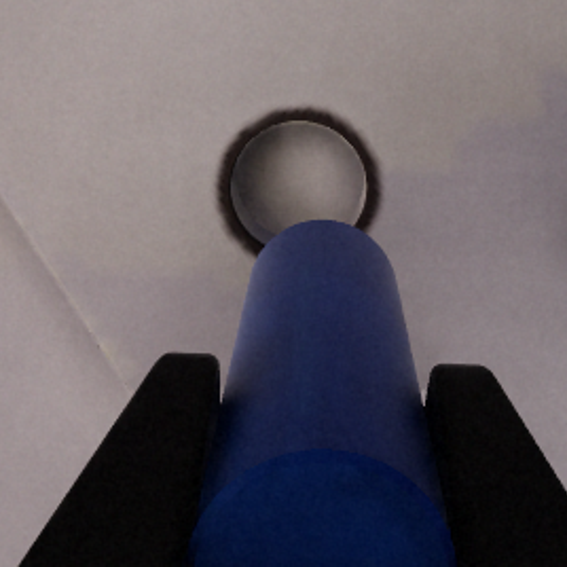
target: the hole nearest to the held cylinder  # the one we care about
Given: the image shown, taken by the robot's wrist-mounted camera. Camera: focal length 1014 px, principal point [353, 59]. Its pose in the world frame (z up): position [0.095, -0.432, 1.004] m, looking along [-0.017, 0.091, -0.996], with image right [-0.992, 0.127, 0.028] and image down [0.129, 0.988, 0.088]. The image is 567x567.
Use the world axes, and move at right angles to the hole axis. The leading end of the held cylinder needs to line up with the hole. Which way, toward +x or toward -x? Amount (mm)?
2.6 mm +x
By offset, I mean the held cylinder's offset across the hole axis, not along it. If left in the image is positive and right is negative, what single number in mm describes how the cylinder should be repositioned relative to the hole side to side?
+3.3 mm
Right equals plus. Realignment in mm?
-3.3 mm
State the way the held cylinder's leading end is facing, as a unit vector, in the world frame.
[0.00, -0.02, -1.00]
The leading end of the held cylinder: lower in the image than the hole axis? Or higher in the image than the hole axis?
Lower
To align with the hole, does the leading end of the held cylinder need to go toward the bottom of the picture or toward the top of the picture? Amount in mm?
4.8 mm up
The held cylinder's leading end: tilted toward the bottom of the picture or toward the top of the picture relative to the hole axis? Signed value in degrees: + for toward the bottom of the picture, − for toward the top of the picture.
-1
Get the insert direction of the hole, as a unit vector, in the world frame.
[0.00, 0.00, -1.00]
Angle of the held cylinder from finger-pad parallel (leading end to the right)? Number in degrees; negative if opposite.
+1
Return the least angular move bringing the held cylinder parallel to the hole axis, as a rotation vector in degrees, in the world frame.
[1, 0, 0]
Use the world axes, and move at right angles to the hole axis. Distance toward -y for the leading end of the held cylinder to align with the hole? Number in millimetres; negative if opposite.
+5.2
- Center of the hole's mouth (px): [298, 189]
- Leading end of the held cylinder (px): [323, 292]
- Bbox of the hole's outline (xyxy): [231, 121, 366, 255]
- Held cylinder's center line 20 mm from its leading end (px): [323, 371]
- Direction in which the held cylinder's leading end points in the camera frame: [-0.03, -0.11, 0.99]
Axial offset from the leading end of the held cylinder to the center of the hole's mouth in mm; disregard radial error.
Can't tell exactly from nearly end-on: roughly 26 to 41 mm. A side view would help.
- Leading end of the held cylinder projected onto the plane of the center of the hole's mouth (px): [323, 224]
